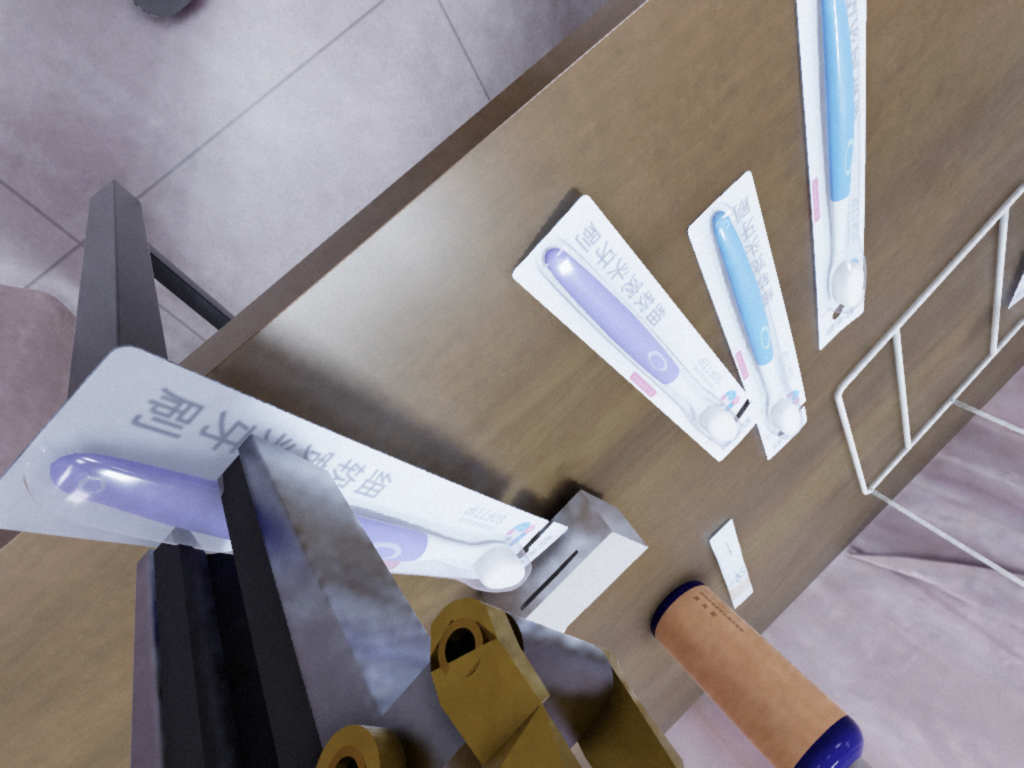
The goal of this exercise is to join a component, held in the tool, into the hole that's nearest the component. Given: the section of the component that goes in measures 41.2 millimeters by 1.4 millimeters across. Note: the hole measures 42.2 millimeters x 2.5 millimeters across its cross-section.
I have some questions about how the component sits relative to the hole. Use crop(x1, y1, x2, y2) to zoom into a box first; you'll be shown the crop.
crop(160, 288, 640, 768)
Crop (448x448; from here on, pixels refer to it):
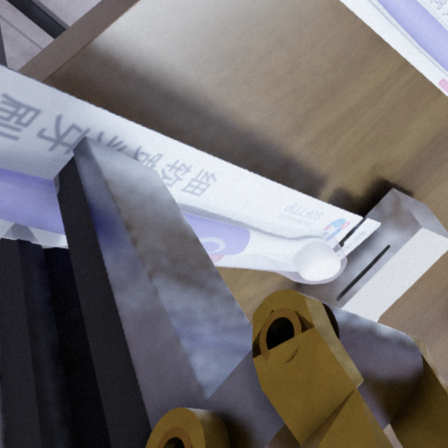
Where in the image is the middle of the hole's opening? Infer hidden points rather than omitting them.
[363, 273]
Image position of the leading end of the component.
[353, 248]
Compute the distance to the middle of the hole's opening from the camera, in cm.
29.7 cm
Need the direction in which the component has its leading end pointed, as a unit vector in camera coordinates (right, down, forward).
[0.42, 0.34, 0.84]
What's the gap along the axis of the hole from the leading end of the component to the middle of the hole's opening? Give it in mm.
3 mm
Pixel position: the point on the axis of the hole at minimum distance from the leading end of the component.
[359, 272]
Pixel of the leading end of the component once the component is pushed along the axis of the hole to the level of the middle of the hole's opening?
[357, 249]
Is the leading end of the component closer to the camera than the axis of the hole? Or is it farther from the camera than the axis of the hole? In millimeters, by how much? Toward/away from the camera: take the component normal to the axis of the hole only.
7 mm farther
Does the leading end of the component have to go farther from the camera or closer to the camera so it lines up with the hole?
Closer
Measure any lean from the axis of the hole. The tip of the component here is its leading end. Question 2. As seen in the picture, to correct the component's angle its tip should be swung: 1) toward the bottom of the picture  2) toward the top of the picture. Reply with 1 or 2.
1
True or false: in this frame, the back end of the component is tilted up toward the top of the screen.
False
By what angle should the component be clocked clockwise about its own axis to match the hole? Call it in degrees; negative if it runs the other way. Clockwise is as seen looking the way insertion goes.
-1
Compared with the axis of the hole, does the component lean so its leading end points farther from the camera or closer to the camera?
Farther
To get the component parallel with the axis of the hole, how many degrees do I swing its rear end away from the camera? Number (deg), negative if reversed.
15
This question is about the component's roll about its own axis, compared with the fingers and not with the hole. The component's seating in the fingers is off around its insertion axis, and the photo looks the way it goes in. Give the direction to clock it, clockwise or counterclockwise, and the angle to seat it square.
counterclockwise, 8°
